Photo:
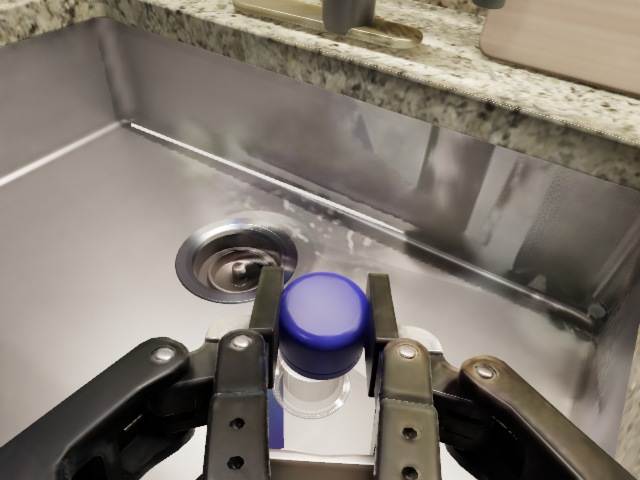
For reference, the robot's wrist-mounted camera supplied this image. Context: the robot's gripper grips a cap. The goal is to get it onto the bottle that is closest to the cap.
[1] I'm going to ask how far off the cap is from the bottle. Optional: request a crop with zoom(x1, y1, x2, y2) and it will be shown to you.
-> zoom(260, 250, 430, 420)
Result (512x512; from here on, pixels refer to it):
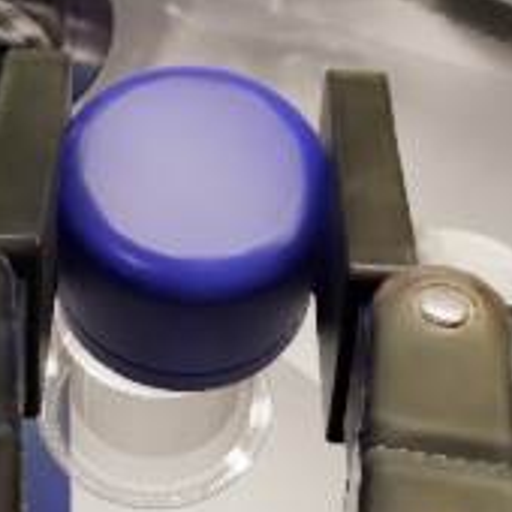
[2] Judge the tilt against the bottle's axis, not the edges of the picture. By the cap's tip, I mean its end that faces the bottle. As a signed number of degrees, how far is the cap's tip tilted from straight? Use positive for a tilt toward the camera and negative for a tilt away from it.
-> -4°
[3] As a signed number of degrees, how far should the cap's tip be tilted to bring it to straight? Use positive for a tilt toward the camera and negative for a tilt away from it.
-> +4°
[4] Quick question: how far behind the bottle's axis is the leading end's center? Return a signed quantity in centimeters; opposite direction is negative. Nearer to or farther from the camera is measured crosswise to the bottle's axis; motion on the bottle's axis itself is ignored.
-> -0.02
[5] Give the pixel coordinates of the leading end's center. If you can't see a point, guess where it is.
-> (183, 273)
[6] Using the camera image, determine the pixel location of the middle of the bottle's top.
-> (160, 302)
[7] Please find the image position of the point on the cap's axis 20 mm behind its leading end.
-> (192, 174)
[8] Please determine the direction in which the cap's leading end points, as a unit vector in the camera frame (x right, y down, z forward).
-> [-0.05, 0.68, 0.73]
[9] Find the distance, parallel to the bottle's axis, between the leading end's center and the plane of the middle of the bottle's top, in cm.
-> 0.66 cm
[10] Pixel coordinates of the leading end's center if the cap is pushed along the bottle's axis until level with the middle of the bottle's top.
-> (181, 305)
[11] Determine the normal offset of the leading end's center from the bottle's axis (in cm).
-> 0.25 cm
